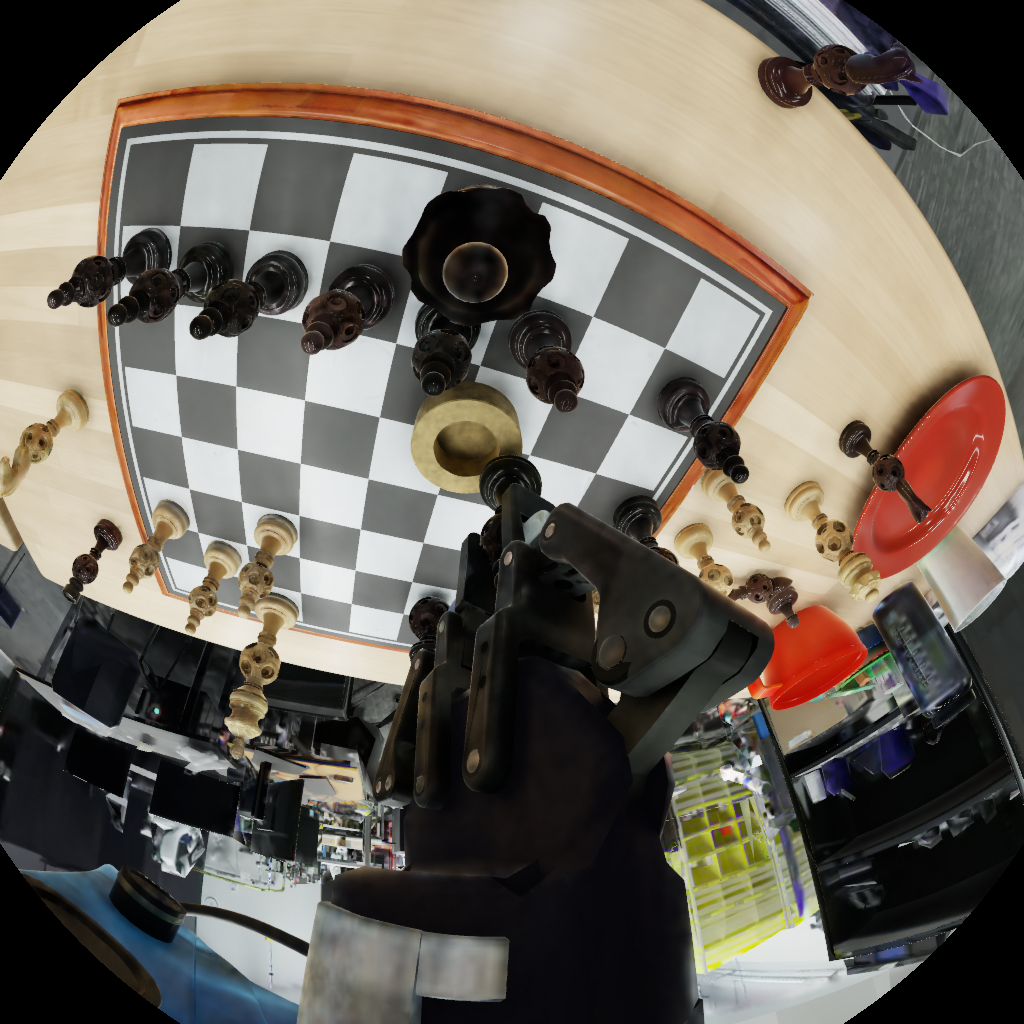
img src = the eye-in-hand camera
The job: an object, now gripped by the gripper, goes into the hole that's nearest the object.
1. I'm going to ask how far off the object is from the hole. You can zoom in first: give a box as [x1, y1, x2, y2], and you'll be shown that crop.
[350, 330, 590, 570]
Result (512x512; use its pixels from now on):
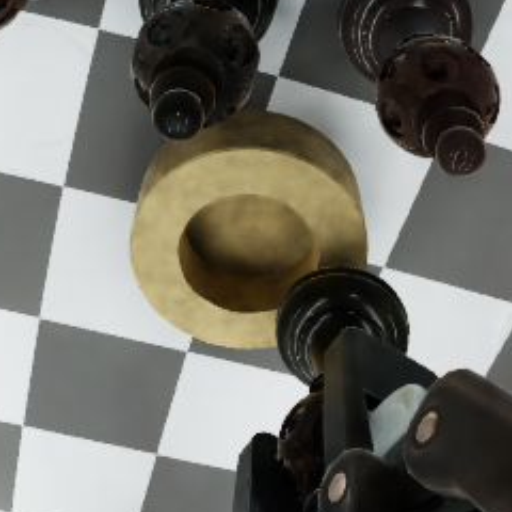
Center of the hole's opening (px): [248, 256]
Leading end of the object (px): [343, 322]
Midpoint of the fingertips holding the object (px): [335, 411]
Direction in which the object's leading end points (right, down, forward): [0.02, -0.57, 0.82]
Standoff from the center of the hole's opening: 9.0 mm
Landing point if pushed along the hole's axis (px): [340, 298]

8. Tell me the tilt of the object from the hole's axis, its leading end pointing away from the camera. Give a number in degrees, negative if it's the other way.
+7

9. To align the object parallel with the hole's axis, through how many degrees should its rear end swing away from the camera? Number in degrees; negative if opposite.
+7

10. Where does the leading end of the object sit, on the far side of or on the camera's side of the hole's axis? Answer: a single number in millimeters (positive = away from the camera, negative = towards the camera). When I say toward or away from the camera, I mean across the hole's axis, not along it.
+12.5

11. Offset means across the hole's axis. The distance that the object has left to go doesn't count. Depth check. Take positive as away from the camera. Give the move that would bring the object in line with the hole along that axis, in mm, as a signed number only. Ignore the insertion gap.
-12.5
